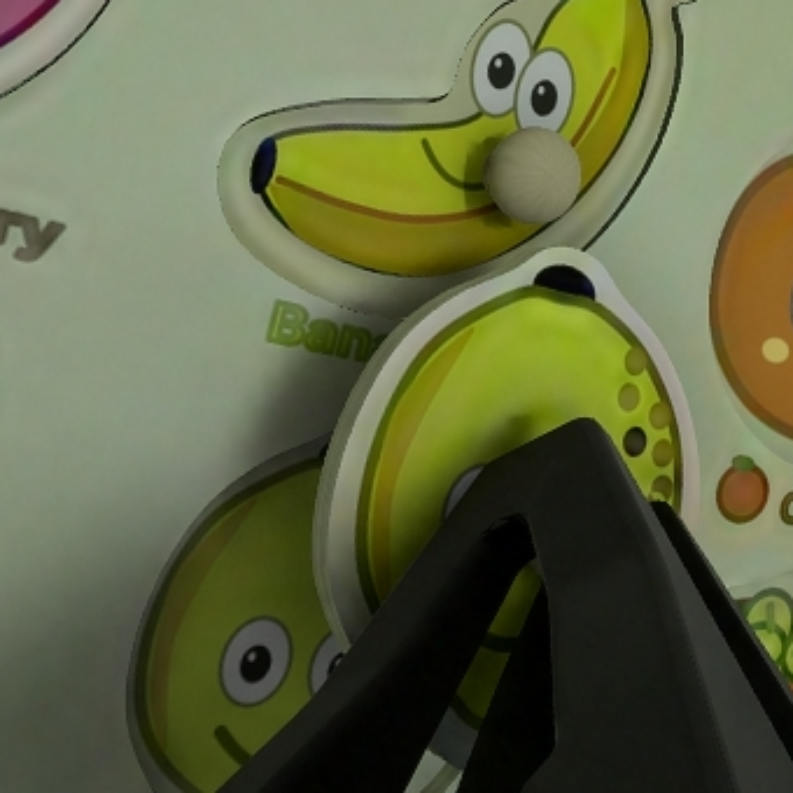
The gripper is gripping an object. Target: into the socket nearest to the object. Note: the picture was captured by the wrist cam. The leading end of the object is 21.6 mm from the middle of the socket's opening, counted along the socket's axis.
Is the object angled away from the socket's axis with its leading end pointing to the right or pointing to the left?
Left

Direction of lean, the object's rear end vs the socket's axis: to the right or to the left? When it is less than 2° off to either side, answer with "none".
Right

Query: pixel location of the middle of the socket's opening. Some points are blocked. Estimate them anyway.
(333,650)

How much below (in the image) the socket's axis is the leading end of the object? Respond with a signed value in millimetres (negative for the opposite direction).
-21.6

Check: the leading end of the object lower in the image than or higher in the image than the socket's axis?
Higher

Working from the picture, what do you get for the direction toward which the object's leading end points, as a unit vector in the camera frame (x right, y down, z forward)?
[-0.55, 0.02, 0.84]

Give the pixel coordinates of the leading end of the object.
(512,503)

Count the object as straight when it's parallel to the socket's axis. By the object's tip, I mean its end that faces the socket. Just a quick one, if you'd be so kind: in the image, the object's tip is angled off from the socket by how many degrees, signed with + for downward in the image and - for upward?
+4°

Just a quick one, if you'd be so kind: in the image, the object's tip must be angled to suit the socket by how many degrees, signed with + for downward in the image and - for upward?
-4°

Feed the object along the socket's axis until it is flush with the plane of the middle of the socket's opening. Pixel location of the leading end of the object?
(429,464)

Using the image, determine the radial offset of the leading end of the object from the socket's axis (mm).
25.3
